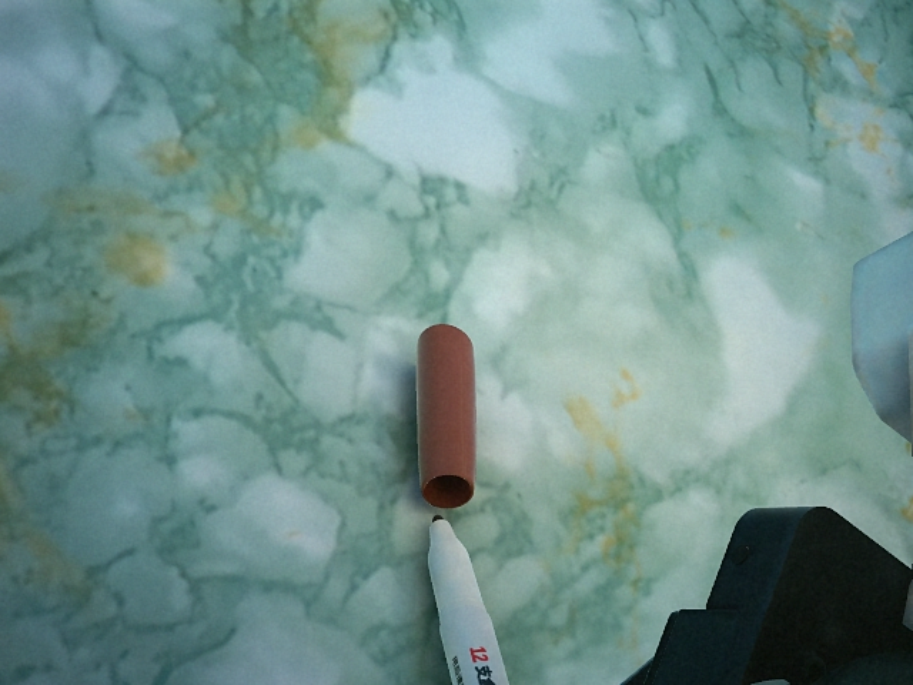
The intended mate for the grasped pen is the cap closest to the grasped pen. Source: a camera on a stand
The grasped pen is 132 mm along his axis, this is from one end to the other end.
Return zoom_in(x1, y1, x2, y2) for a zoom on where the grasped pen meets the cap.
zoom_in(330, 450, 520, 640)
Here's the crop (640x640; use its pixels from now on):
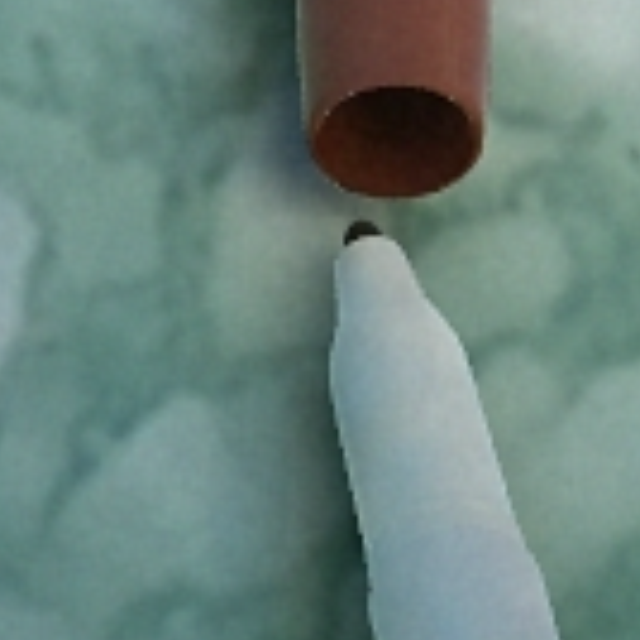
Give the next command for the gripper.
Swing the grasped pen's tail end 9° left and 8° away from the camera, pivoting on its leading end. Move the grasped pen 2.2 mm right and 4.4 mm toward the camera. Then push it straight in.
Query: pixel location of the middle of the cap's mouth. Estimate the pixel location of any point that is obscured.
[395, 141]
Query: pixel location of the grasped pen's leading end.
[359, 224]
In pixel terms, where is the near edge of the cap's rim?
[395, 86]
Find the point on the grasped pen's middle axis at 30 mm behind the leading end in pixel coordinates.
[446, 560]
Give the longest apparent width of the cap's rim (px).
158 px
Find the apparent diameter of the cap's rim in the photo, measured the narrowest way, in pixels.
108 px
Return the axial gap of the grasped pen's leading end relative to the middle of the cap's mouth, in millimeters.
2.5 mm
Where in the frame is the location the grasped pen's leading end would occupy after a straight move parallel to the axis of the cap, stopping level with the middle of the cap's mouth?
[359, 192]
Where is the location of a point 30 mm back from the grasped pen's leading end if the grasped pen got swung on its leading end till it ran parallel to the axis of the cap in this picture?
[364, 615]
